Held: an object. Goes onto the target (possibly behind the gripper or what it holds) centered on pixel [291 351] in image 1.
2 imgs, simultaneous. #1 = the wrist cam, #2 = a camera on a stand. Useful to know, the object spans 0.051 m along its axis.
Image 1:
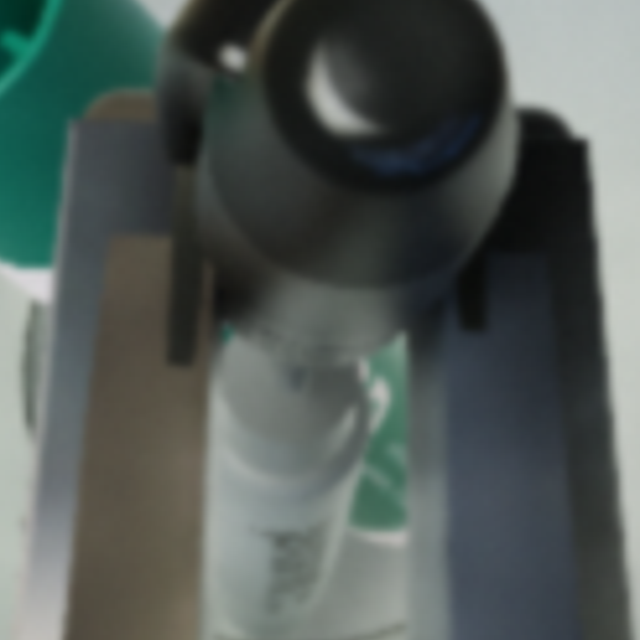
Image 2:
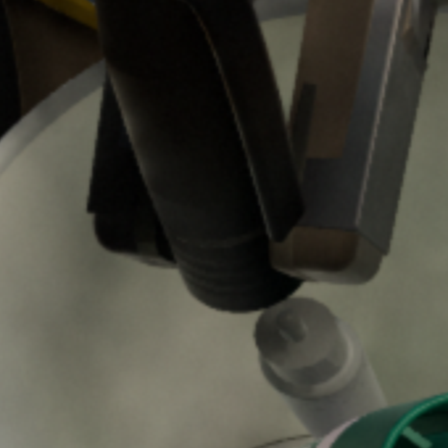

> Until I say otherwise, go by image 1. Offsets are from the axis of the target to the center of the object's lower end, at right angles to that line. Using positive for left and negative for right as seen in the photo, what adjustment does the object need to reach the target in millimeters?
+1 mm
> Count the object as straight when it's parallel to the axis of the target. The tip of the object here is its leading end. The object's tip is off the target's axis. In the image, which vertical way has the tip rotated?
Down
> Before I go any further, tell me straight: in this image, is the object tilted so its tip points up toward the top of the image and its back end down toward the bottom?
No
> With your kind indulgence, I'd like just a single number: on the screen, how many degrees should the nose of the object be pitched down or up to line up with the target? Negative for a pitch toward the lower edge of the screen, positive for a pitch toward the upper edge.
+4.9°
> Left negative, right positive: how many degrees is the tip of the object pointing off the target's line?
-1.6°
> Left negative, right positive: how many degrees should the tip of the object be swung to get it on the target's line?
1.6°
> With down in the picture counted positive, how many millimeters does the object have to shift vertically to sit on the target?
6 mm
